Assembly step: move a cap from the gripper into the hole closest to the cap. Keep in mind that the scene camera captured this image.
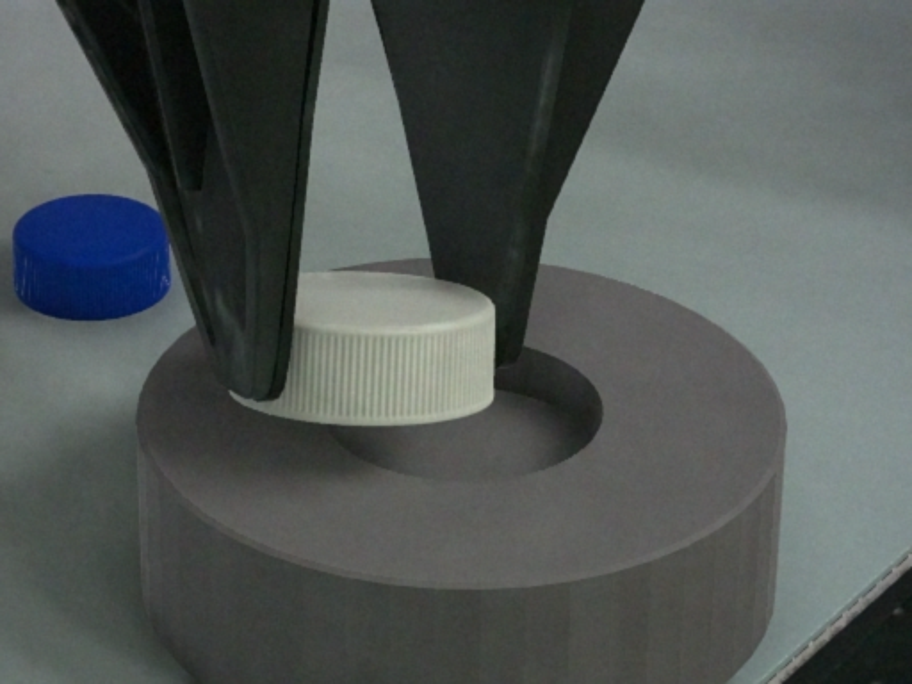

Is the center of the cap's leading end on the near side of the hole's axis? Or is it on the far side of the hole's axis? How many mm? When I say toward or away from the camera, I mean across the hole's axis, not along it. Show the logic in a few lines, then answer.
Bottom at [361, 393], hole at [461, 407]
Gap along the axis ≈ 8.1 mm
Pushed straight in, it lands at [361, 436]
Its miss has a component of 29.6 px to the near side
Scale that way ≈ 3.12 px/mm
Offset = 29.6 / 3.12 = 9.5 mm
So: 9.5 mm to the near side
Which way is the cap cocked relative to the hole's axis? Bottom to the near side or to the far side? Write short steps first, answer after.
If it were straight, the cap would be seen about 60° from end-on
It's seen about 76° from end-on
Its top leans 76 - 60 = 16° to the far side, so its bottom points to the near side
So: Near side
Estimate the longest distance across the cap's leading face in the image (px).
265
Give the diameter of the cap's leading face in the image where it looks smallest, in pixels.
64
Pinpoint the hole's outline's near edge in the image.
[462, 481]
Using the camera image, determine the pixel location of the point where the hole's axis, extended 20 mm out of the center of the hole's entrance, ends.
[463, 301]
